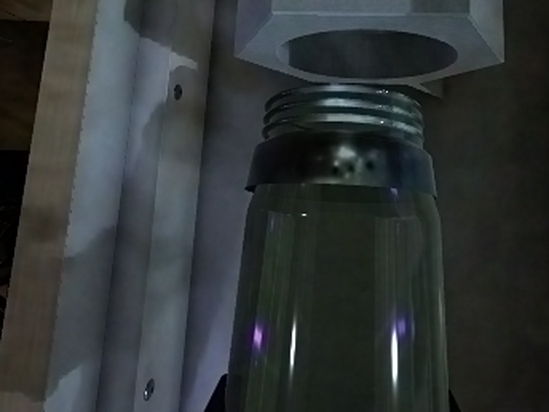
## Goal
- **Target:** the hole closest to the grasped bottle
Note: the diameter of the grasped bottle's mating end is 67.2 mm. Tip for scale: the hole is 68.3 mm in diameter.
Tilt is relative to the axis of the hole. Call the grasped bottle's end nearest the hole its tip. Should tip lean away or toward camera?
toward
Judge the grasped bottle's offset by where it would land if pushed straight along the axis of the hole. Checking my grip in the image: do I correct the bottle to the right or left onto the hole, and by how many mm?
Right, 7.9 mm
